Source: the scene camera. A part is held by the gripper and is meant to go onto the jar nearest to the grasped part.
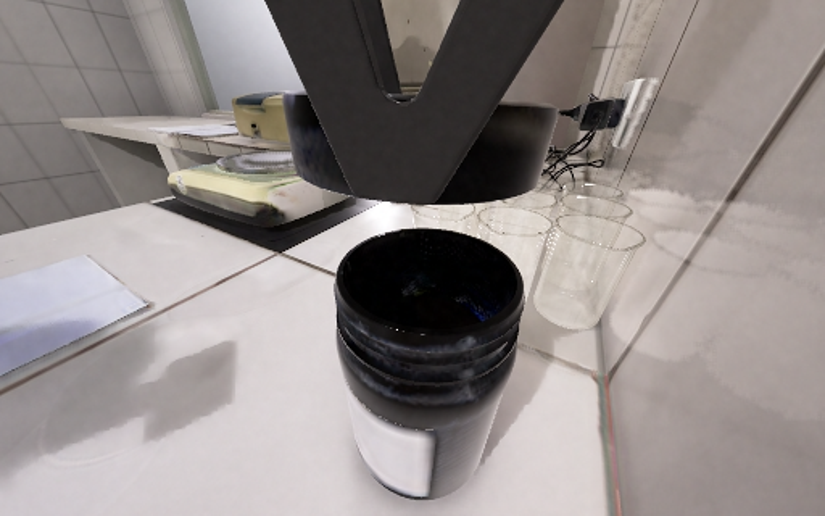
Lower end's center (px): [416, 166]
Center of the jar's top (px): [428, 265]
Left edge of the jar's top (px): [338, 261]
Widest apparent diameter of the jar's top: 190 px
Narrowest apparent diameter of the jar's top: 107 px
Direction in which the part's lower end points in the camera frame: [-0.04, 0.86, 0.52]
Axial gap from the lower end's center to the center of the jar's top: 2.84 cm
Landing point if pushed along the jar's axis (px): [414, 252]
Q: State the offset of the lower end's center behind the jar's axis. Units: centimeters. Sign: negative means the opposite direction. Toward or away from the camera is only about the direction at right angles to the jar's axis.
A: 0.77
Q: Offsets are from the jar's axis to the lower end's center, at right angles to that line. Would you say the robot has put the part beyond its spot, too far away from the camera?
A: Yes
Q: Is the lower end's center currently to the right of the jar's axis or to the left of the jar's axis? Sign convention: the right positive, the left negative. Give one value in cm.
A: -0.47
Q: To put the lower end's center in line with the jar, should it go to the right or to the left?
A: Right
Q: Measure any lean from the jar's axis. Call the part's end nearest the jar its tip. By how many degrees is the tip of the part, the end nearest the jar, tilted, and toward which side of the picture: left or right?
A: 2° to the left
